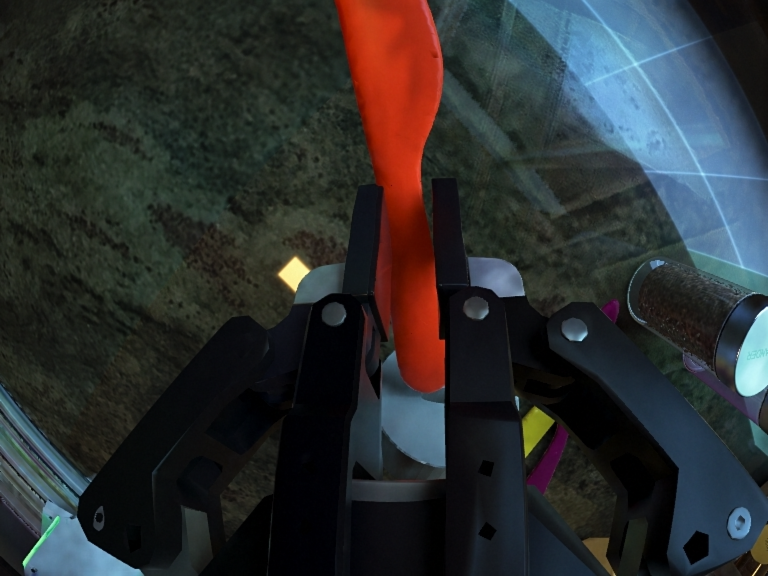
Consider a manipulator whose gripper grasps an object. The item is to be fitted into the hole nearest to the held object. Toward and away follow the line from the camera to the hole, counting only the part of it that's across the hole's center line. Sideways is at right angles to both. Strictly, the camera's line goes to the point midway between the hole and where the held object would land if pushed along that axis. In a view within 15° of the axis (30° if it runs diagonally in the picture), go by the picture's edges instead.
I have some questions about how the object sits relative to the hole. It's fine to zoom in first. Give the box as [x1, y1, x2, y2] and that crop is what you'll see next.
[330, 190, 580, 440]
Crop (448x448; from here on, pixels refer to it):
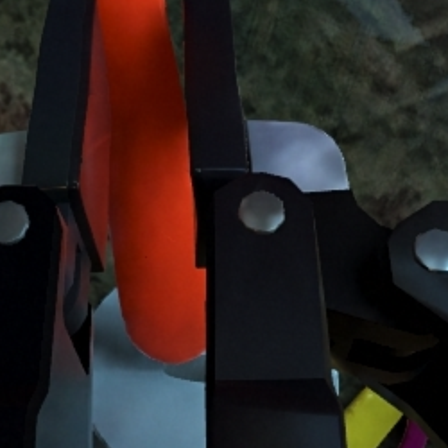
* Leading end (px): x=176, y=361
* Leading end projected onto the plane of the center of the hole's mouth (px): x=170, y=376

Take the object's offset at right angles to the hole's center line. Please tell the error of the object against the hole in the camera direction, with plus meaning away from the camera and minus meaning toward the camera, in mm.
-5.9 mm
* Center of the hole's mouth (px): x=212, y=368

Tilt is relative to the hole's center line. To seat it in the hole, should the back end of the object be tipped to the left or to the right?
right

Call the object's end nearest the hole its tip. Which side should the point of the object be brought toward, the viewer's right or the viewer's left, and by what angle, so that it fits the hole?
The viewer's left, 17°

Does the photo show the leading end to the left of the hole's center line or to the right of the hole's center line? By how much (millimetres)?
8.1 mm left
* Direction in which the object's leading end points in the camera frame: [0.15, 0.80, 0.58]
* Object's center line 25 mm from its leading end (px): x=166, y=282

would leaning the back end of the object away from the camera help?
no
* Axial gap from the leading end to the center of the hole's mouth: 7.2 mm
